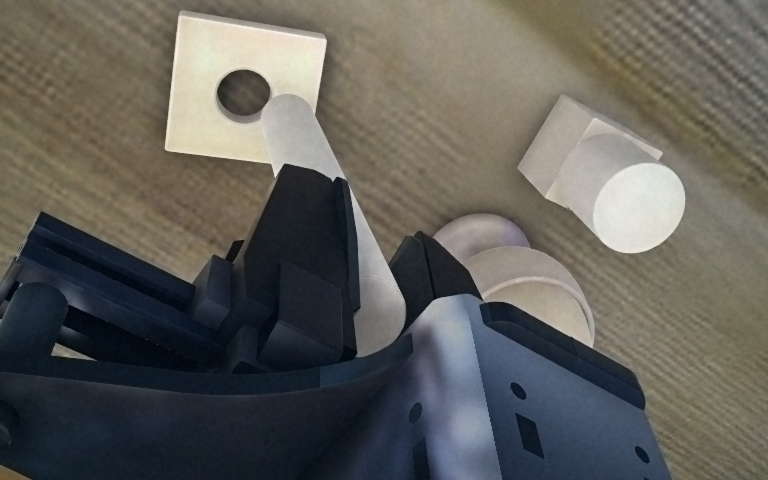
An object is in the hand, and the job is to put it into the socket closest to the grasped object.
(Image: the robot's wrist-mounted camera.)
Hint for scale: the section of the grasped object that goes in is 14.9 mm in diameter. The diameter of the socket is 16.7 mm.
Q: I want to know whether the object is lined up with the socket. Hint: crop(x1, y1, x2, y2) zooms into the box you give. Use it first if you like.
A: crop(160, 10, 390, 240)
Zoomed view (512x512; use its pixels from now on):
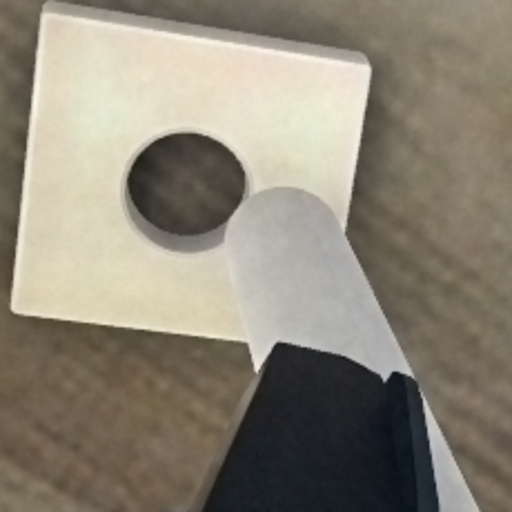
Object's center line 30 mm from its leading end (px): (306, 316)
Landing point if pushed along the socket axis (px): (266, 173)
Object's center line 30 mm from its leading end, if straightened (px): (302, 320)
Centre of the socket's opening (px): (187, 193)
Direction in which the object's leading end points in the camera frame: [-0.18, -0.39, 0.90]

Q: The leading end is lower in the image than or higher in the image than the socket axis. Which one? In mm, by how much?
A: Higher, 2.5 mm
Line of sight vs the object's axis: 16°

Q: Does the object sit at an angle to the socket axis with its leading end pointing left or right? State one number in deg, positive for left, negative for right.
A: 1
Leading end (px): (283, 244)
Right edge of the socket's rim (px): (250, 191)
